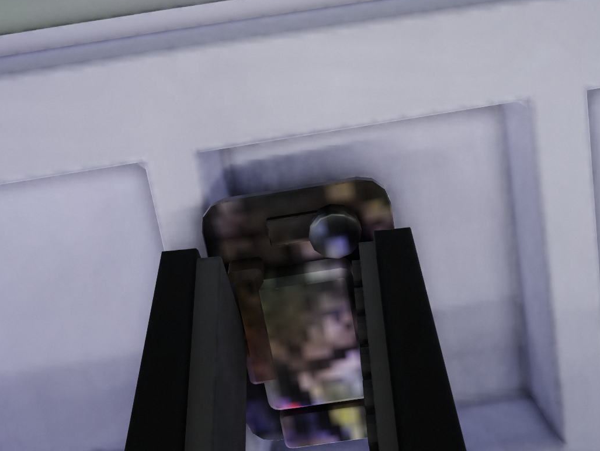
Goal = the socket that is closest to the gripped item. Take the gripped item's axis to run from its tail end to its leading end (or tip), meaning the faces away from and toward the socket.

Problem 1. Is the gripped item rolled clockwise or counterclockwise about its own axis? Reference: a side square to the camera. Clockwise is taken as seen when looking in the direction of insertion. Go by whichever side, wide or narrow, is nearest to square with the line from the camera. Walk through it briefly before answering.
Across its leading end, its midline runs from (225, 327) to (404, 300)
Square to the camera, that would run from (223, 316) to (405, 311)
So it's rolled about 8° counterclockwise
Answer: Counterclockwise
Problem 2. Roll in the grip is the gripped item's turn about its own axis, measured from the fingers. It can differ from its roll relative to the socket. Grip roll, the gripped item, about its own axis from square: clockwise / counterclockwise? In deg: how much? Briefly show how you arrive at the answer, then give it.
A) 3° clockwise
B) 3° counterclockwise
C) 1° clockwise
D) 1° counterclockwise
Across its leading end, its midline runs from (225, 327) to (404, 300)
Square in the fingers, that would run from (224, 323) to (404, 304)
So it's rolled about 3° counterclockwise
Answer: B
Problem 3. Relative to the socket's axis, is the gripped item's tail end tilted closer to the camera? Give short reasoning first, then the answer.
Leading end at (314, 313)
10 mm back along its center line: (315, 351)
If it were straight, that would be at (315, 347)
The difference has a component of 4.0 px farther from the camera
At about 6.78 px/mm, that's 4.0 / 6.78 = 0.6 mm
Its tail end leans asin(0.6 / 10) = 3° that way, so its leading end points closer to the camera
Answer: No
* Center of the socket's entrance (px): (388, 306)
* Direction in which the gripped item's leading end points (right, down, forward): [0.01, -0.33, 0.94]
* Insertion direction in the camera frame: [0.02, -0.28, 0.96]
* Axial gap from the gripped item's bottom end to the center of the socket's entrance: 2.4 mm
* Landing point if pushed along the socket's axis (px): (314, 306)
